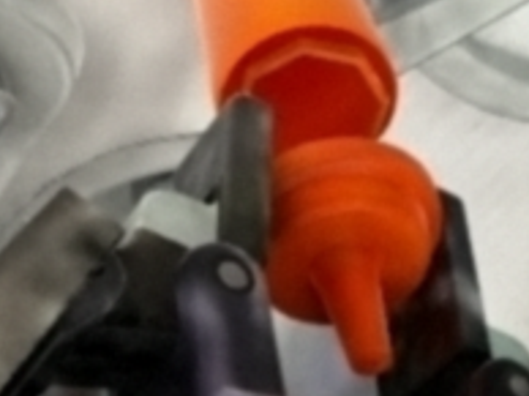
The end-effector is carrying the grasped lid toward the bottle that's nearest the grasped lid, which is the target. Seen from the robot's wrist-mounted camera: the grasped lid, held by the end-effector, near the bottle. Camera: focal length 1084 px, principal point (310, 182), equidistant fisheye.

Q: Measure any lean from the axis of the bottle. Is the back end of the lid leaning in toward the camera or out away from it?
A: away

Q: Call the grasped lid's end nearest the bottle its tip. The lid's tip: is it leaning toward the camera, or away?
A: toward

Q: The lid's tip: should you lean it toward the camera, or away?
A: away
